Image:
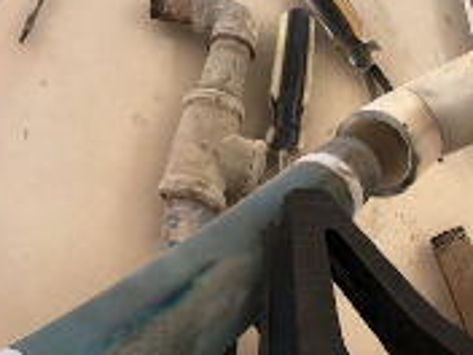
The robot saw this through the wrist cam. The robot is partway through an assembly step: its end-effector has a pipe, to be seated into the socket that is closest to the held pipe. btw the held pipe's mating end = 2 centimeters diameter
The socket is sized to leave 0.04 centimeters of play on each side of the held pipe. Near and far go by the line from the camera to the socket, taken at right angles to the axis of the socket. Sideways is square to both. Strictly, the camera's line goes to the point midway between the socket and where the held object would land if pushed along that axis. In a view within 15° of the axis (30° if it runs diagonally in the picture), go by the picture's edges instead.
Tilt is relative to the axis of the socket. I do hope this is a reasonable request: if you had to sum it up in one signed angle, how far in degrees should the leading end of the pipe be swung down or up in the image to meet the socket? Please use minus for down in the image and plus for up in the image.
-4°
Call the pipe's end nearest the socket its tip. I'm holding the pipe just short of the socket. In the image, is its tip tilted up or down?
Up
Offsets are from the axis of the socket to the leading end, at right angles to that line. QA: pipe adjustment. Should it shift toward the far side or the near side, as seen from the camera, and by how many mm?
Near side, 7 mm
